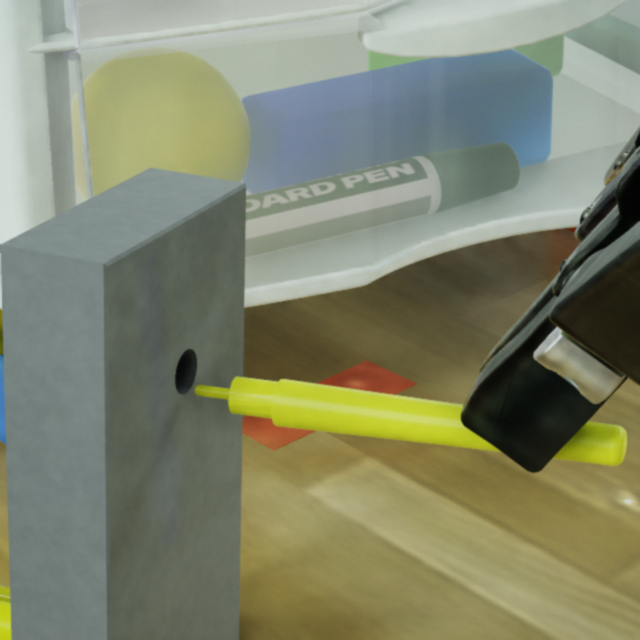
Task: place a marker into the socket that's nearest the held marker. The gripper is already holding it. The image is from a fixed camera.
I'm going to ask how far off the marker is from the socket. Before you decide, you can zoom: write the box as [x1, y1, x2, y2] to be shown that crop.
[140, 290, 320, 470]
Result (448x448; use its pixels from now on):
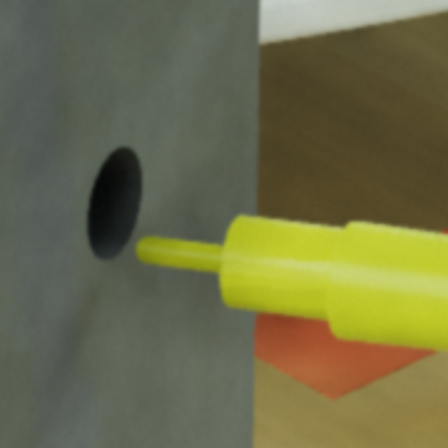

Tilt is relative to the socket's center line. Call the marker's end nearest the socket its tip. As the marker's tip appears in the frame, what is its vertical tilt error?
Tip tilted down

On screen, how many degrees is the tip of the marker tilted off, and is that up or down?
4°, down

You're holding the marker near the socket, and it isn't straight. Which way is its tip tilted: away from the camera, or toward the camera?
toward

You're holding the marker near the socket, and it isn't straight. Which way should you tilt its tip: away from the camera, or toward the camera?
away

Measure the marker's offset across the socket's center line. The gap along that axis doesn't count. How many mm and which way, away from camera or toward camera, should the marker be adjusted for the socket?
2.1 mm toward the camera.

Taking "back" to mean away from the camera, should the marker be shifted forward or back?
forward

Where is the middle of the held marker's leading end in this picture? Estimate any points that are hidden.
[136, 248]

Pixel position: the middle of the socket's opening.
[115, 203]

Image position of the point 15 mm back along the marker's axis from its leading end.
[291, 268]

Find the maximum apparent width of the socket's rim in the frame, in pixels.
116

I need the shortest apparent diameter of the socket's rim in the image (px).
50

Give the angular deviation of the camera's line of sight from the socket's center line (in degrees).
64

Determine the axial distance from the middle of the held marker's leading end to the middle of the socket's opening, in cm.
0.20

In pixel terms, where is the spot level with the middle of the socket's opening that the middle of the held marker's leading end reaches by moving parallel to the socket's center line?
[117, 244]
